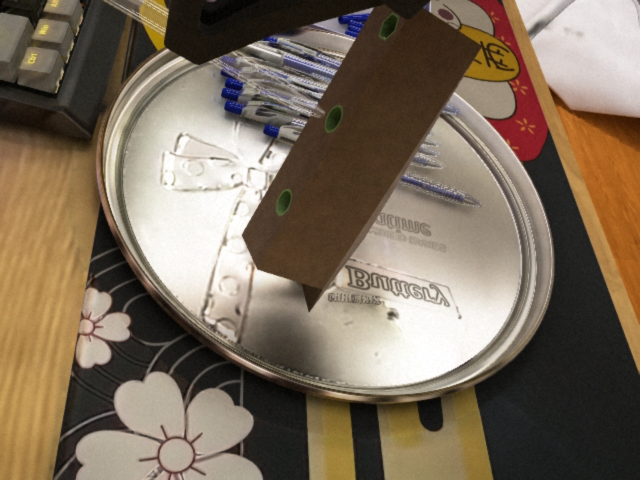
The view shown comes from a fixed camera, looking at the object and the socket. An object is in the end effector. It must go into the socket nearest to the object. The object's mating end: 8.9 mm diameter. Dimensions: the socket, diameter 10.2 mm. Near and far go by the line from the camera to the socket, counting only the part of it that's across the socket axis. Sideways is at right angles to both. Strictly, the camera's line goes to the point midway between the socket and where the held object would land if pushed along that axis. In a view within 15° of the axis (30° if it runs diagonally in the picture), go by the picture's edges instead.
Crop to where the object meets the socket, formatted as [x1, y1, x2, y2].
[250, 40, 380, 170]
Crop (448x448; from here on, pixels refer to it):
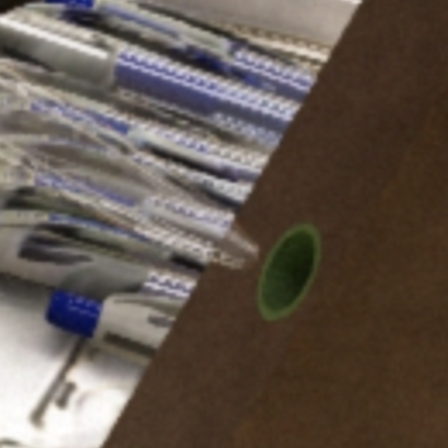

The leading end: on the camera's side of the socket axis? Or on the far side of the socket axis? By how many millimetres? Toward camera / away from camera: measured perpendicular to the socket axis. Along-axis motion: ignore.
camera's side, 2.4 mm

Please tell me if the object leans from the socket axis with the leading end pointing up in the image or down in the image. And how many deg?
down, 4 degrees

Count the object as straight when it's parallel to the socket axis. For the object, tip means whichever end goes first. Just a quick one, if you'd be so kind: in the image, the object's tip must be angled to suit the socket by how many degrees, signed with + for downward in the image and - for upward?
-4°
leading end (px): [249, 257]
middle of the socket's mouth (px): [288, 271]
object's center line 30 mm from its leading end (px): [37, 132]
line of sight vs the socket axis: 61 degrees
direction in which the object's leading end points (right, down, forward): [0.77, 0.36, 0.53]
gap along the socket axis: 6.8 mm
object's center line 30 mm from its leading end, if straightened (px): [30, 153]
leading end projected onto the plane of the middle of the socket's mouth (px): [296, 279]
